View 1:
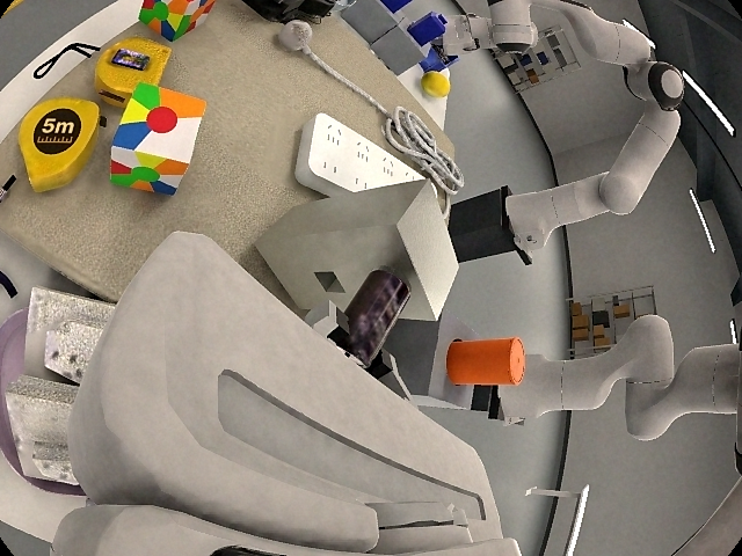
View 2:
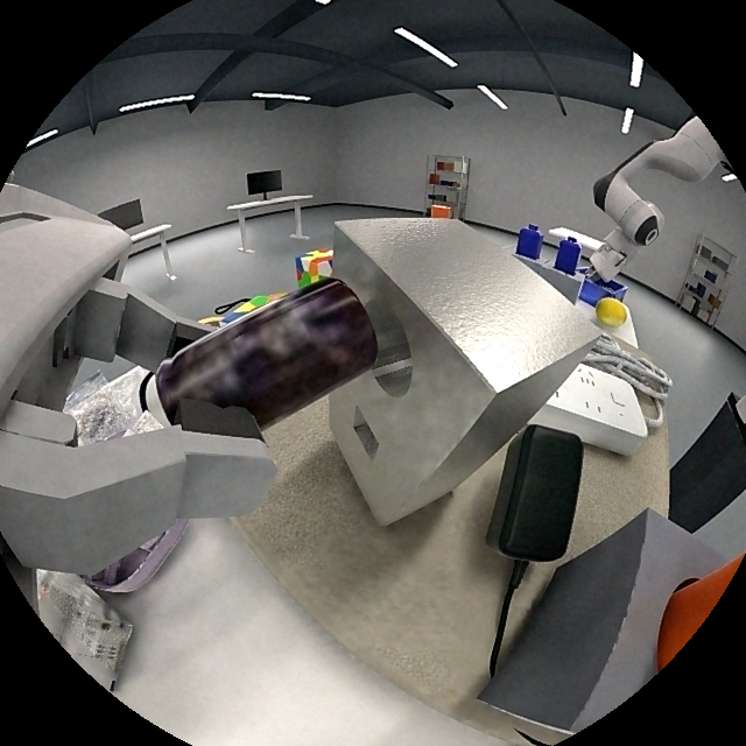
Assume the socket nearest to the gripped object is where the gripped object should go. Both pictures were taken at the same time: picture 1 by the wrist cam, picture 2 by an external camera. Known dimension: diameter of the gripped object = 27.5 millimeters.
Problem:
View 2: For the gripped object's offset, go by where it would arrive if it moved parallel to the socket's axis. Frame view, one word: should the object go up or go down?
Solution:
down
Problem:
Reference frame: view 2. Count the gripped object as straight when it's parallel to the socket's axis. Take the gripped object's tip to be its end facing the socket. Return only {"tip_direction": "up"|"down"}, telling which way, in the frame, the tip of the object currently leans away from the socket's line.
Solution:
{"tip_direction": "up"}
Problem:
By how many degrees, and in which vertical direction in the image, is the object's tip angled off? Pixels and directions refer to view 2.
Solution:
12° up
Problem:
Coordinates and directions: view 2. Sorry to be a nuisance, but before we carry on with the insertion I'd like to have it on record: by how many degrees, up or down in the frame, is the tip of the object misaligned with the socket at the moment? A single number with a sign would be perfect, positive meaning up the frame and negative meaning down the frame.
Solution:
+12°
